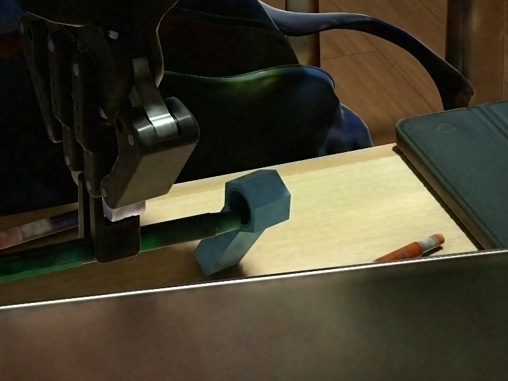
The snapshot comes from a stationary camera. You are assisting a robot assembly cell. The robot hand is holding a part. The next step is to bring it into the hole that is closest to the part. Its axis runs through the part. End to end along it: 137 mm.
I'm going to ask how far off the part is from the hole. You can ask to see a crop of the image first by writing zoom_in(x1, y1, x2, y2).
zoom_in(140, 130, 280, 270)
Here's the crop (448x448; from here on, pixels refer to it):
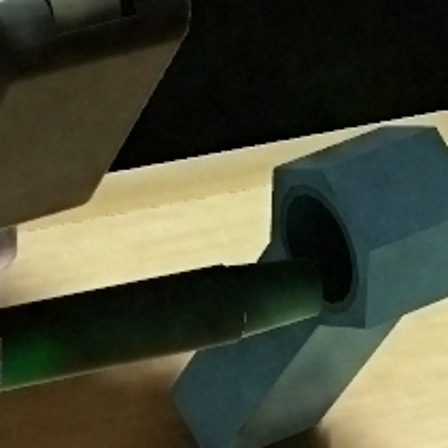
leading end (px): [310, 286]
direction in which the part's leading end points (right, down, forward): [0.88, -0.17, 0.43]
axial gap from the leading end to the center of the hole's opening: 3.5 mm
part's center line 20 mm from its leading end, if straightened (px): [198, 330]
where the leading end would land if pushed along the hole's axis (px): [329, 278]

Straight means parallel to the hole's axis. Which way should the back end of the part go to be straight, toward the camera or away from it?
Toward the camera, by 3.7°.

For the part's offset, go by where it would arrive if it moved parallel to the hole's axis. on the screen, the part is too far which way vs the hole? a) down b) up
a

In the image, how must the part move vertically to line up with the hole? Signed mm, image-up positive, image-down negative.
+4.7 mm

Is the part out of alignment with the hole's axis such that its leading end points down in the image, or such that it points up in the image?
down

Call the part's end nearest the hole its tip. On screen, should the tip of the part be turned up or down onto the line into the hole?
up
